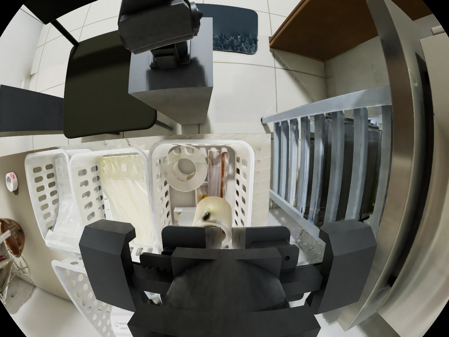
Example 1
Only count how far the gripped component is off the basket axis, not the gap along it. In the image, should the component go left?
Yes
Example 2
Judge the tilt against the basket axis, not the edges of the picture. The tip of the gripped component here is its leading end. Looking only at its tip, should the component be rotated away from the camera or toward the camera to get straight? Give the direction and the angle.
Away from the camera, 14°
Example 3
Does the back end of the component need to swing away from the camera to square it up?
No
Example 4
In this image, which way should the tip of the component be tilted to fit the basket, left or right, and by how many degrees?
Left, 9 degrees
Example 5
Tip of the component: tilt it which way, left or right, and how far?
9° to the left
